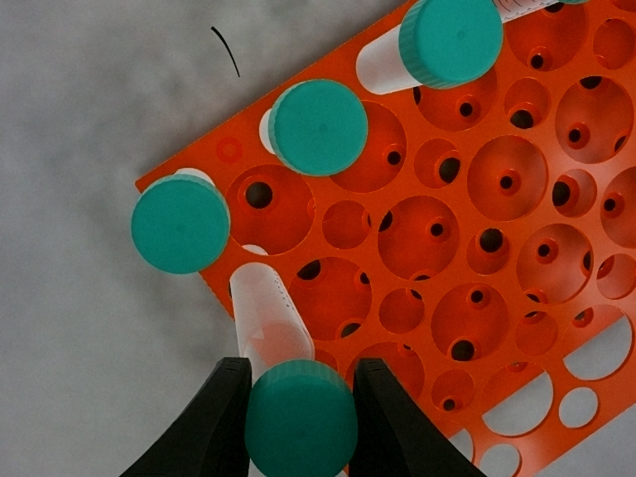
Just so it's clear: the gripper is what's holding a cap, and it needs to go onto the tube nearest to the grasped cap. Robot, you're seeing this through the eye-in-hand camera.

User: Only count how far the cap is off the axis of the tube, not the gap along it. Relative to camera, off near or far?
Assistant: Far
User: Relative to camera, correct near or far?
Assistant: Near
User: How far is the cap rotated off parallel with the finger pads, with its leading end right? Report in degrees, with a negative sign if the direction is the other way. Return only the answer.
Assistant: -0.5
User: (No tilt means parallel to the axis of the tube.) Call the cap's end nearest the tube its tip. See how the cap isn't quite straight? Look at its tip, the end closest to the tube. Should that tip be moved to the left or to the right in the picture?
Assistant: Left
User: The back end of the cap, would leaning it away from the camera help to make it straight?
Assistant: Yes
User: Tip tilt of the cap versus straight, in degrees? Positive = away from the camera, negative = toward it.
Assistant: +9.0°
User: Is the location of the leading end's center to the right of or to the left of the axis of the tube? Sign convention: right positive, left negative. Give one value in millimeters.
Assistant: 1.2
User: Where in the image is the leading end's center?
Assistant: (300,413)
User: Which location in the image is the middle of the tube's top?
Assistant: (278,355)
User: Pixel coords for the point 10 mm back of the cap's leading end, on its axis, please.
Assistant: (301,432)
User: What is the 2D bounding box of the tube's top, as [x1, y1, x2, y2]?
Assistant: [240, 319, 315, 391]
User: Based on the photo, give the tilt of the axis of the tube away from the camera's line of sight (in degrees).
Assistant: 21.9°
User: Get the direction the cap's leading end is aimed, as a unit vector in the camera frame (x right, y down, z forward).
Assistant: [-0.04, -0.04, 1.00]
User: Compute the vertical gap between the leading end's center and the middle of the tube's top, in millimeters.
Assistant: 20.1 mm
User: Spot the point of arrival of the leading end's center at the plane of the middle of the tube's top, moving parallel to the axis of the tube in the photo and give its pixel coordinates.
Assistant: (288,372)
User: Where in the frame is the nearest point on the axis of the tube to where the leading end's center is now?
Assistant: (288,394)
